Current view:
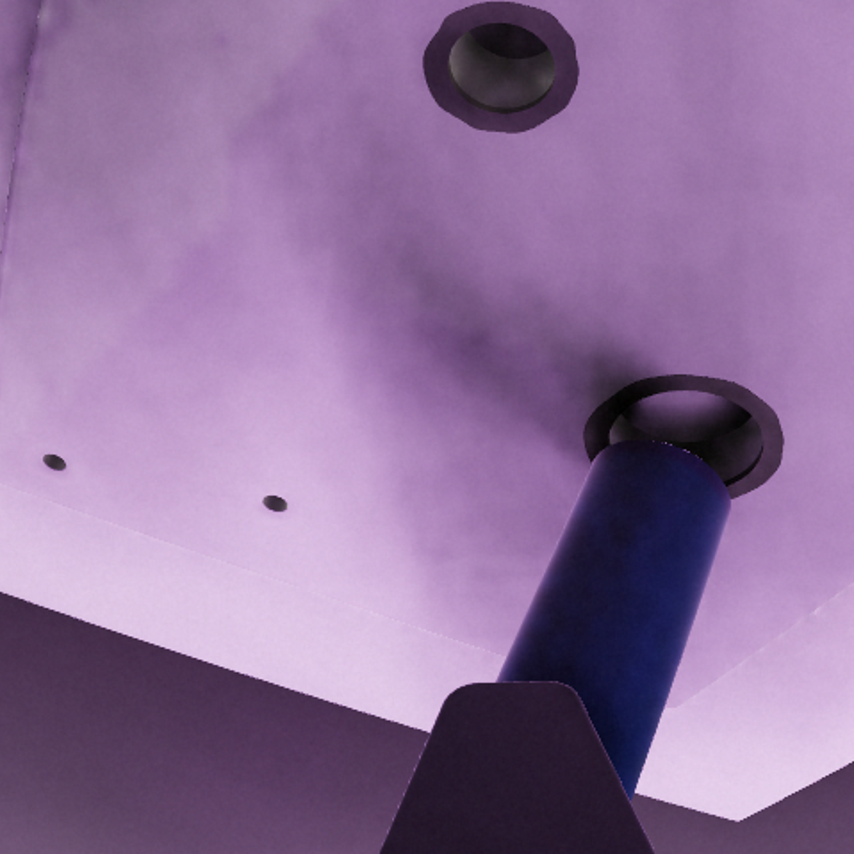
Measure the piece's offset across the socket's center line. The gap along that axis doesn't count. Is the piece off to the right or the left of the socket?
It's off to the left.
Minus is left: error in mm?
-2.7 mm
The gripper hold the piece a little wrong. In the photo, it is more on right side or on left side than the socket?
Left side
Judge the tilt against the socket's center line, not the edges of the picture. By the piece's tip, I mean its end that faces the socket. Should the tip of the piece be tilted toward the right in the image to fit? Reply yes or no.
no
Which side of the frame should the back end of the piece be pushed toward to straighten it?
Right
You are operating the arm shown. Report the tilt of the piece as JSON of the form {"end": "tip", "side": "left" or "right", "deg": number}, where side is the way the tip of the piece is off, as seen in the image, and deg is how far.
{"end": "tip", "side": "right", "deg": 15}
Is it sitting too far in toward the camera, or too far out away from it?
Too far out away from it
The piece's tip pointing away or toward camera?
away
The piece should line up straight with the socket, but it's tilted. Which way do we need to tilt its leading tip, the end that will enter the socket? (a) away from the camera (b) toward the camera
b
